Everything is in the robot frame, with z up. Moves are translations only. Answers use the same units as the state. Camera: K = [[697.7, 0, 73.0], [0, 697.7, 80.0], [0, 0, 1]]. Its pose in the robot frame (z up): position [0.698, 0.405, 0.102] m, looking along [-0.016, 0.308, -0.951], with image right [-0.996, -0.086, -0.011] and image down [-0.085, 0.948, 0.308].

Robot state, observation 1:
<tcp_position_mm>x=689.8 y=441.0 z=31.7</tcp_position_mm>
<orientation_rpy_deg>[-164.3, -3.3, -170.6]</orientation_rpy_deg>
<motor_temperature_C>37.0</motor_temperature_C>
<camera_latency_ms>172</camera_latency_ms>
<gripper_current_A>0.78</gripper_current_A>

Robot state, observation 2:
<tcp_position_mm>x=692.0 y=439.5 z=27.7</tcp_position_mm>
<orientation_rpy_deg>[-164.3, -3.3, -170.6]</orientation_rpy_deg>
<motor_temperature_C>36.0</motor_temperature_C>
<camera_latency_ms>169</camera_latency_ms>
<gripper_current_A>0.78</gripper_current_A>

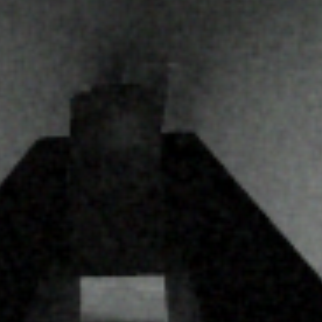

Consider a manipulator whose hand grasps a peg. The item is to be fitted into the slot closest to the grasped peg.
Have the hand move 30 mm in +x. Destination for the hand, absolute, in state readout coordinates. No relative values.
x=722.0 y=439.5 z=27.7

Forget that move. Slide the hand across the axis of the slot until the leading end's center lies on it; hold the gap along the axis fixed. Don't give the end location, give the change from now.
x=-3.3 y=-2.5 z=0.0

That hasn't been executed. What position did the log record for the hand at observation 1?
x=689.8 y=441.0 z=31.7
